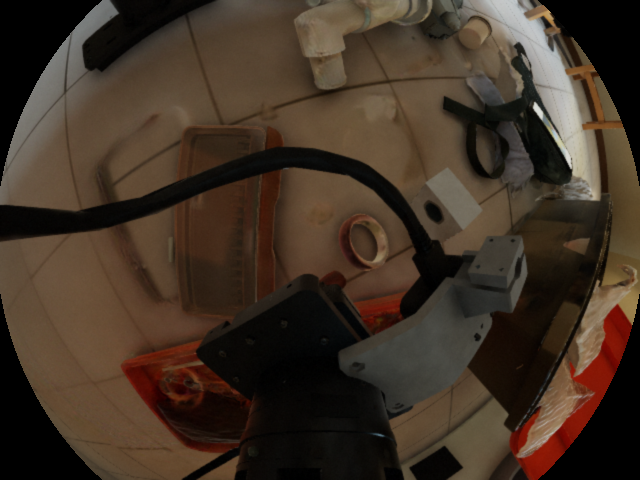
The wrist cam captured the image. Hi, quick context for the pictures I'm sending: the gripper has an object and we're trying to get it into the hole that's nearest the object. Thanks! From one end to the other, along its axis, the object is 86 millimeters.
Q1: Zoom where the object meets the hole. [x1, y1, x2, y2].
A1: [280, 110, 480, 310]
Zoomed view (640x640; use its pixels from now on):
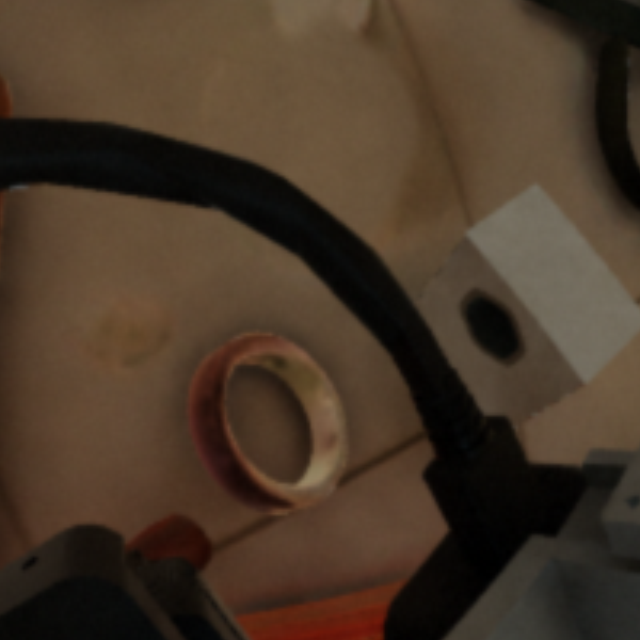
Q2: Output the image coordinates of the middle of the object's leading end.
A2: [202, 528]
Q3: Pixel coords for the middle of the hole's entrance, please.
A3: [491, 328]
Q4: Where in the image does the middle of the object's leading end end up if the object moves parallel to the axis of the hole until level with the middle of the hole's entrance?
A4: [476, 327]
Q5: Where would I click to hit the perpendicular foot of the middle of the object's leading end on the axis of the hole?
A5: [210, 536]
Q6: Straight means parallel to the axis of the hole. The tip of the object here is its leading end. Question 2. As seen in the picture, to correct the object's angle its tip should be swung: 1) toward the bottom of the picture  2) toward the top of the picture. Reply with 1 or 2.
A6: 1
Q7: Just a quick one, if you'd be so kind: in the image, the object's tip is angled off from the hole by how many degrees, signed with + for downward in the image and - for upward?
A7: -5°
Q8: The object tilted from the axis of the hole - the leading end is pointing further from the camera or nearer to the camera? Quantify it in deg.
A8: 0 degrees
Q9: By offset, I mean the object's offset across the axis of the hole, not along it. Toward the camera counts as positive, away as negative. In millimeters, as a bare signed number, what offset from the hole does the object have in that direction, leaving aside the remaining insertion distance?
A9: -6
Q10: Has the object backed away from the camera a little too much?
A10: Yes
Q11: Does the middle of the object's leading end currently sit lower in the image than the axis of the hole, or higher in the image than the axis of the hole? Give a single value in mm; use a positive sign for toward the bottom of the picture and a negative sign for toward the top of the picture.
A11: -3
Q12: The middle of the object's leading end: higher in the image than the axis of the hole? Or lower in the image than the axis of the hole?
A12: Higher
